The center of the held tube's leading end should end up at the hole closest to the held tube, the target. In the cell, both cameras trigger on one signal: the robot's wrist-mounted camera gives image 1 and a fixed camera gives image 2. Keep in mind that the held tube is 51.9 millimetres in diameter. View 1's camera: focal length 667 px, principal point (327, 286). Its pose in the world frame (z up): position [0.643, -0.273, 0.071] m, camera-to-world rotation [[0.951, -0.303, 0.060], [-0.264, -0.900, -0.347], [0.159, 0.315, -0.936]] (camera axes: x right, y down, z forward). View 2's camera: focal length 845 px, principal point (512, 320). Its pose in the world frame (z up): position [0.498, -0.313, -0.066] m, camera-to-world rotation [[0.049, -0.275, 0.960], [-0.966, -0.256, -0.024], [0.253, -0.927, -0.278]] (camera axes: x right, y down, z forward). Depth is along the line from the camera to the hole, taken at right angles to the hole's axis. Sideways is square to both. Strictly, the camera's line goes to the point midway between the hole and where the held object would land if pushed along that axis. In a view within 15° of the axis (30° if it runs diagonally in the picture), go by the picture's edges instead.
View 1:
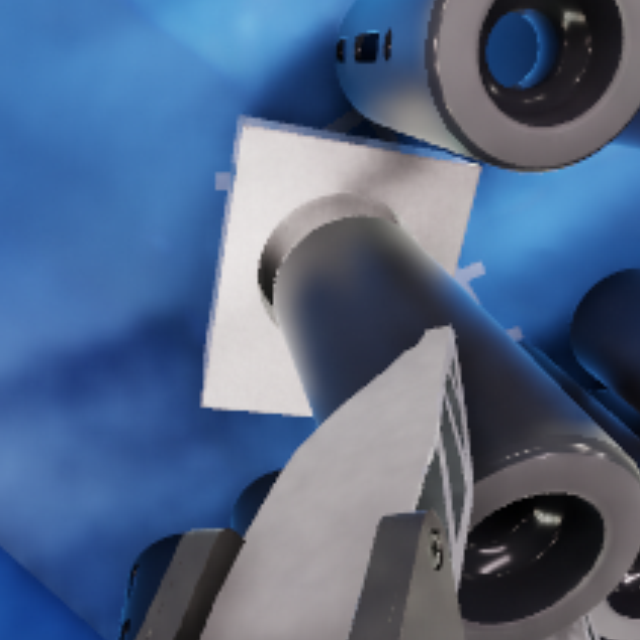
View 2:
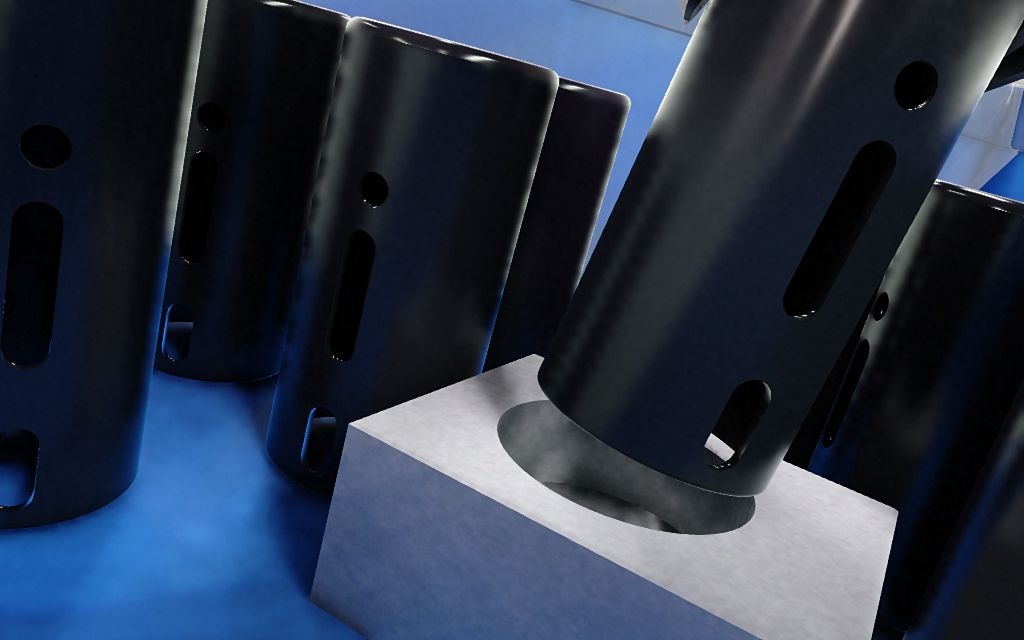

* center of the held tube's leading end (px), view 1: (351, 290)
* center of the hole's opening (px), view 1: (341, 276)
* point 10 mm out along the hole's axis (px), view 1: (347, 285)
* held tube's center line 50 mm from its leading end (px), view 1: (405, 374)
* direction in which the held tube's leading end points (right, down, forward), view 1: [-0.24, -0.43, 0.87]
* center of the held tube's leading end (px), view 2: (649, 427)
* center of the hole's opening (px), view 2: (625, 458)
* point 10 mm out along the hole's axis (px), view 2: (639, 416)
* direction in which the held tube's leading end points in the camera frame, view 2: [-0.40, 0.89, 0.22]
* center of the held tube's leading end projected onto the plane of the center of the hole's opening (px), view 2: (638, 459)
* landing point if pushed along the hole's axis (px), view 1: (347, 283)

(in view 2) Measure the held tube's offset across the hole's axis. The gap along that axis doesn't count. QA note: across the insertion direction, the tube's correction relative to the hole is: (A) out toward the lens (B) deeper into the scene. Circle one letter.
A

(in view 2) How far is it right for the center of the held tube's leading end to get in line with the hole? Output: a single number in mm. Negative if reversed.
-2.7

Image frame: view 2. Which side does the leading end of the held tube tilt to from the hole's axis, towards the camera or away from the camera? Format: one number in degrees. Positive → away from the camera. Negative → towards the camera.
-5

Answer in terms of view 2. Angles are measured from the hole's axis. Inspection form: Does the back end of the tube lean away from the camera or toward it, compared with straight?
The back end leans 5° away from the camera.

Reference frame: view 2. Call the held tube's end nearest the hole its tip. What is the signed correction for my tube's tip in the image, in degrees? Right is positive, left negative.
8°

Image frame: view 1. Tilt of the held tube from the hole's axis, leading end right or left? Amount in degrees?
left, 1 deg
